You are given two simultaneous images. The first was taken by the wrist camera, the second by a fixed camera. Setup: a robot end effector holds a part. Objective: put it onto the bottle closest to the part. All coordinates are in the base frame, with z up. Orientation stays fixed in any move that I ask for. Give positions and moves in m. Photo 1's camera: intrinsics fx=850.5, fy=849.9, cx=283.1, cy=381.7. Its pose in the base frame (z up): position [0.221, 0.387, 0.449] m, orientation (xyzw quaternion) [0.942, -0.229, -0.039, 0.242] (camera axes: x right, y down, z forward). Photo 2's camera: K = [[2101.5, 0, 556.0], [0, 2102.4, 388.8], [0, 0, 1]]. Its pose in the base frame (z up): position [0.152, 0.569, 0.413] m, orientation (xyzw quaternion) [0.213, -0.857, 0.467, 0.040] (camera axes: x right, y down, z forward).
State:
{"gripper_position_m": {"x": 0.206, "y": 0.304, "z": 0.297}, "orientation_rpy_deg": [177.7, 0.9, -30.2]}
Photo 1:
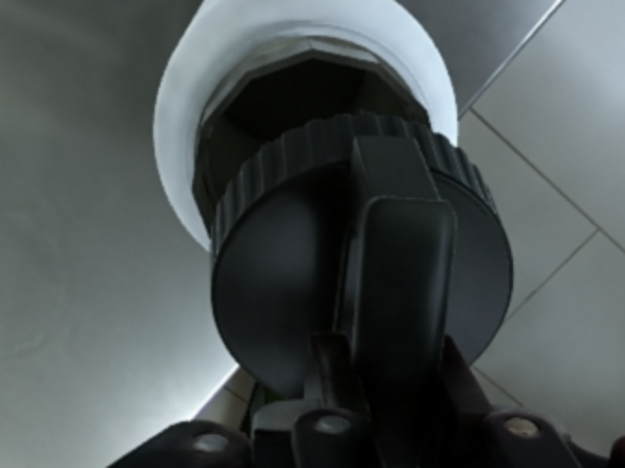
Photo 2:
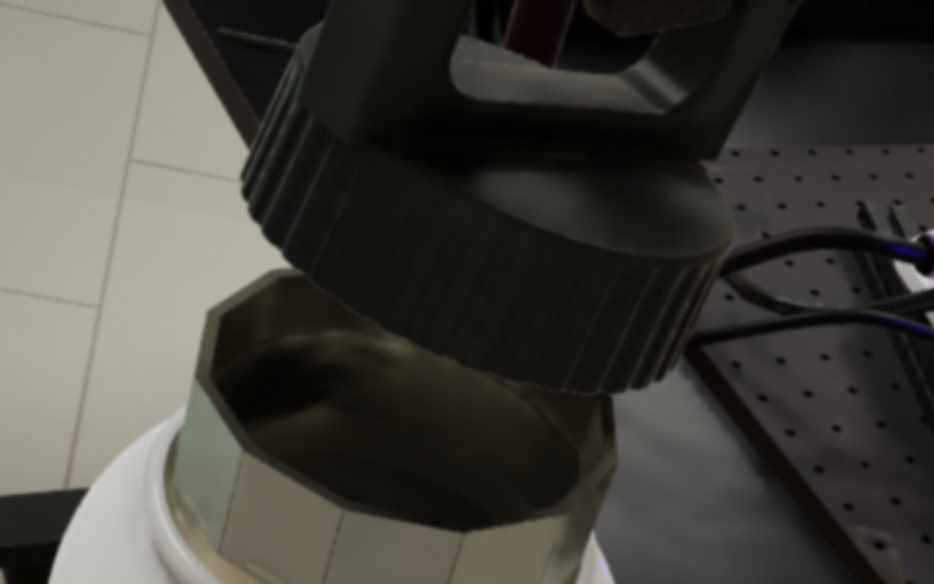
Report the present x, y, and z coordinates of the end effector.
{"x": 0.206, "y": 0.304, "z": 0.297}
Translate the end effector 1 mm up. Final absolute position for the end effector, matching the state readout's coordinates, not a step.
{"x": 0.206, "y": 0.304, "z": 0.298}
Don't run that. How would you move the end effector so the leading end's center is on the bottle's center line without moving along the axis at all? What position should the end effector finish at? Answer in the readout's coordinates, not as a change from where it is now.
{"x": 0.205, "y": 0.319, "z": 0.297}
